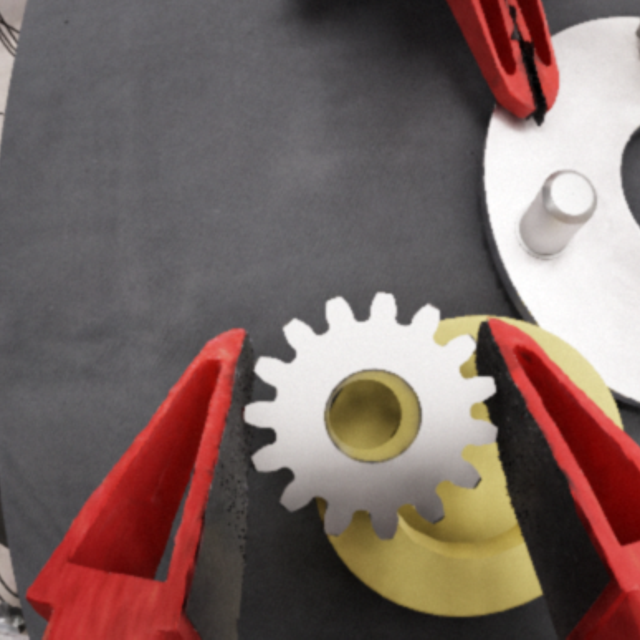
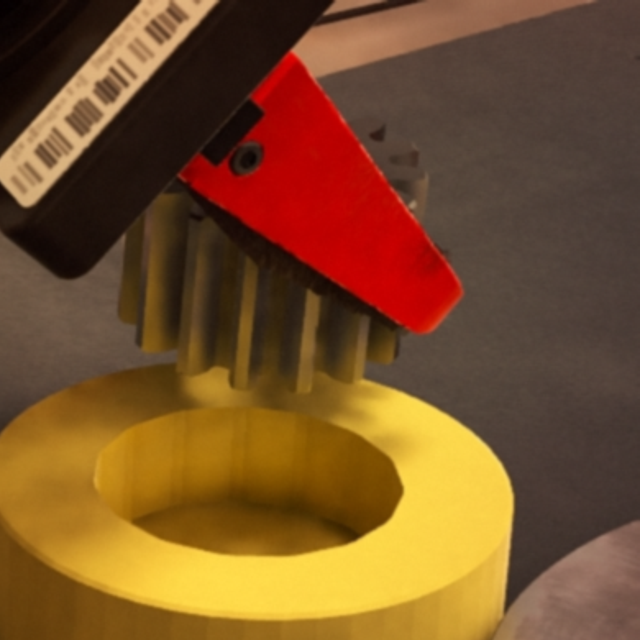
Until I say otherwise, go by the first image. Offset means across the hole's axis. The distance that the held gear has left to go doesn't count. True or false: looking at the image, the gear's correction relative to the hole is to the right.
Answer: True
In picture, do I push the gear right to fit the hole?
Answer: Yes
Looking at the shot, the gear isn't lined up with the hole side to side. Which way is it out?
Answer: Left
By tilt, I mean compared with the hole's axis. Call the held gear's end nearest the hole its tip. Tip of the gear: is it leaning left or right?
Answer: Left.
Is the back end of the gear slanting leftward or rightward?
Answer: It slants rightward.
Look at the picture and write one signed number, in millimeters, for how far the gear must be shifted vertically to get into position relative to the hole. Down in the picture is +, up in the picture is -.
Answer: +14.7 mm
